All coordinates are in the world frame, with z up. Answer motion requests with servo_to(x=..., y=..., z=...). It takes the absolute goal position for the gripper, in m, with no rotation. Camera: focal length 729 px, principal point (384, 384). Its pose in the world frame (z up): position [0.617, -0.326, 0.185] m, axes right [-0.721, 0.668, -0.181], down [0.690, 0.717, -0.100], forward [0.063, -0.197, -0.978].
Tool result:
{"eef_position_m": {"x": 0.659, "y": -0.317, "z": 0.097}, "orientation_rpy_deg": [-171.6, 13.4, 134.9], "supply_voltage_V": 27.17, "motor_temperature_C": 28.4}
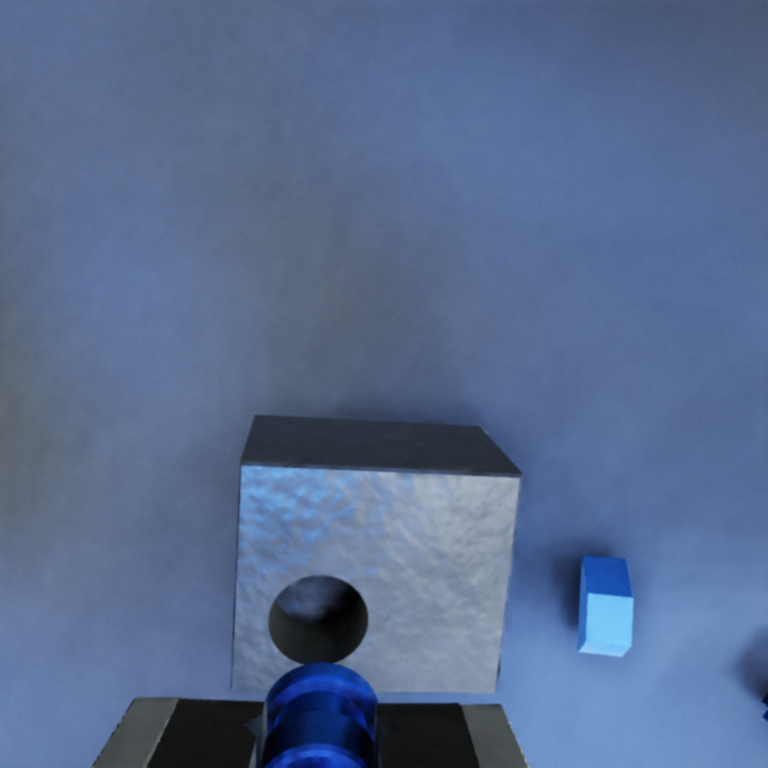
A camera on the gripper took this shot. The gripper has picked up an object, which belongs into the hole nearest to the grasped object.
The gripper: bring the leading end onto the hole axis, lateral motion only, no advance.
servo_to(x=0.660, y=-0.316, z=0.097)
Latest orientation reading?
[-171.6, 13.4, 134.9]
